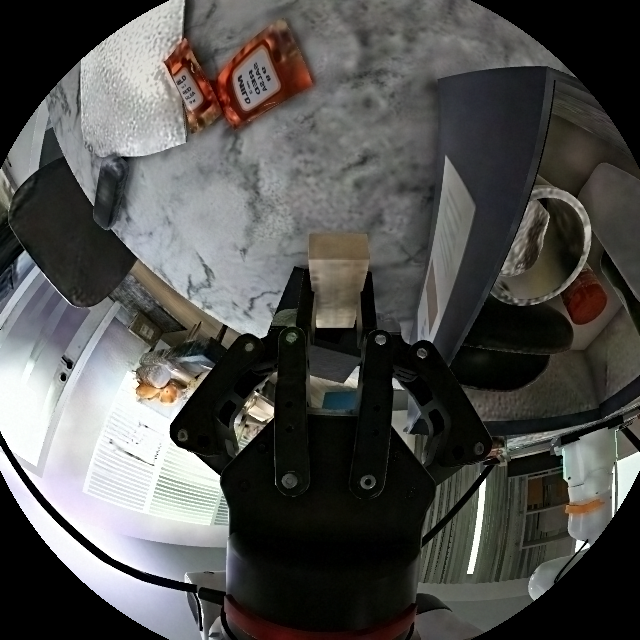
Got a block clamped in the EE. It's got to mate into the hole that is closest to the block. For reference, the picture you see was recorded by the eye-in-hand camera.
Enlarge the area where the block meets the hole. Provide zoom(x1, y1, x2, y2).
zoom(210, 220, 450, 460)
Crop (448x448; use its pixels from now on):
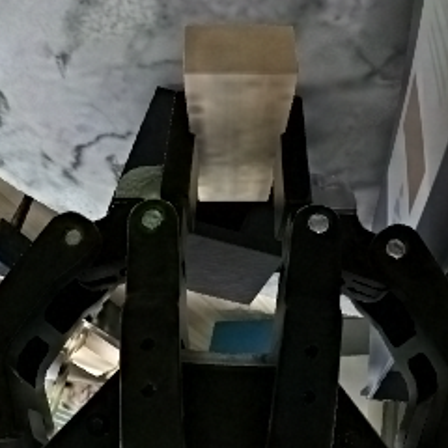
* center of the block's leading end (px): (233, 182)
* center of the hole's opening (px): (219, 208)
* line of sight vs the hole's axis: 34.7°
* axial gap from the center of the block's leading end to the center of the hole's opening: 27.7 mm
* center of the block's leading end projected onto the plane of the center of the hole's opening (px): (217, 221)
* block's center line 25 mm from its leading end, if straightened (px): (250, 138)
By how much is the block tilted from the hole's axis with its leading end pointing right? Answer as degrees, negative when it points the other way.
7.3
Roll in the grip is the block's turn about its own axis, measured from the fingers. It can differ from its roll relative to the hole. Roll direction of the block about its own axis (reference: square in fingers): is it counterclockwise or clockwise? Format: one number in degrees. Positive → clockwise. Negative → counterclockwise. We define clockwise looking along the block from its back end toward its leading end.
-2.3
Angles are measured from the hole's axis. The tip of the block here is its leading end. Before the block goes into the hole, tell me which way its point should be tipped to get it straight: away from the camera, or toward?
Toward
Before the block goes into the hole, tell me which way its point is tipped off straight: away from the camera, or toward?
Away
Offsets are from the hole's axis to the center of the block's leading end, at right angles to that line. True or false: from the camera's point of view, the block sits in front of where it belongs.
True
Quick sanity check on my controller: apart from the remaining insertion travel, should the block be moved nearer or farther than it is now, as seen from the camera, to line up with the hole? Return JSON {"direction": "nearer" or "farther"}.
{"direction": "farther"}
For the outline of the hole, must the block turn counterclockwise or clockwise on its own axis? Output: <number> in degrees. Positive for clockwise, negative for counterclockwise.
11.5
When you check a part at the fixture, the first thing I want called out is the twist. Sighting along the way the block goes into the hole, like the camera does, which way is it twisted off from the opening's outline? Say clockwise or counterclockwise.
counterclockwise
